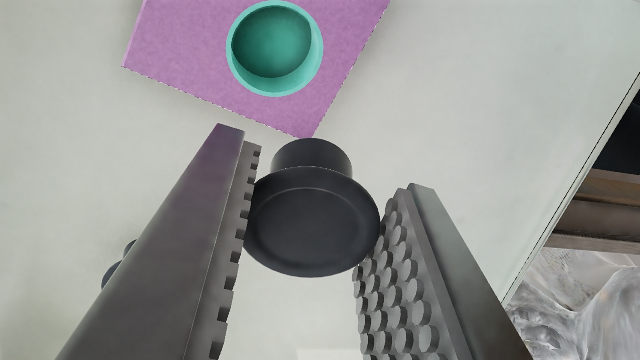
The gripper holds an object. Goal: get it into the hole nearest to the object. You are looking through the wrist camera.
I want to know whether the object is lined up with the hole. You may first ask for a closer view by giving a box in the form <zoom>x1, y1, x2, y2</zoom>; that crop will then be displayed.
<zoom>150, 0, 480, 330</zoom>
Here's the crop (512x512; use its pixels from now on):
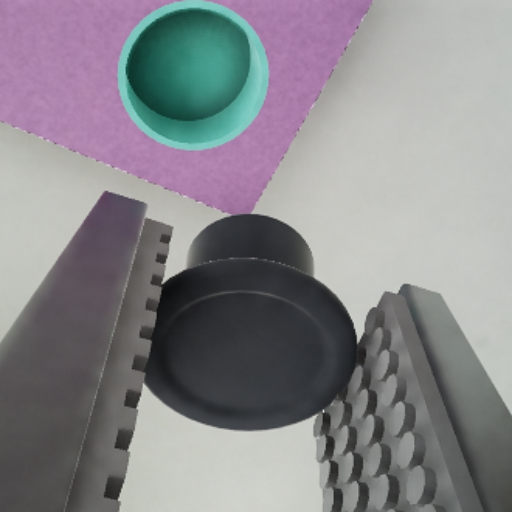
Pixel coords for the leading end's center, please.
(250, 265)
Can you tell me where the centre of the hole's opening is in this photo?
(194, 79)
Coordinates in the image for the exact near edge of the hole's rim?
(172, 11)
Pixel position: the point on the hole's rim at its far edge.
(214, 140)
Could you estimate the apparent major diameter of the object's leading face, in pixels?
128
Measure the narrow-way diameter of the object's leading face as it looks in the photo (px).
102
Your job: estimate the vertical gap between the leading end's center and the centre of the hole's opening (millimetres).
31.3
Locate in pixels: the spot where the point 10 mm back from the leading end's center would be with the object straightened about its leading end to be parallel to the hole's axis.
(264, 310)
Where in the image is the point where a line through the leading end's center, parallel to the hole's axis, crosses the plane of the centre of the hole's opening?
(218, 166)
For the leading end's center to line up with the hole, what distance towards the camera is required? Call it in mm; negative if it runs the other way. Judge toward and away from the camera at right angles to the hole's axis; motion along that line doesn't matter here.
14.8
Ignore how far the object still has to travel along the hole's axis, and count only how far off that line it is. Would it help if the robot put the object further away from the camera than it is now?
No
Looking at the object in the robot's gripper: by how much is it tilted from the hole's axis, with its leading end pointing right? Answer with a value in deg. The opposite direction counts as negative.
13
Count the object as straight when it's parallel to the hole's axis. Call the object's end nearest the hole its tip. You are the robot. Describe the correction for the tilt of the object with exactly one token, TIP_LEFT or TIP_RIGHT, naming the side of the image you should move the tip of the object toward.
TIP_LEFT
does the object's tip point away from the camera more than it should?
no
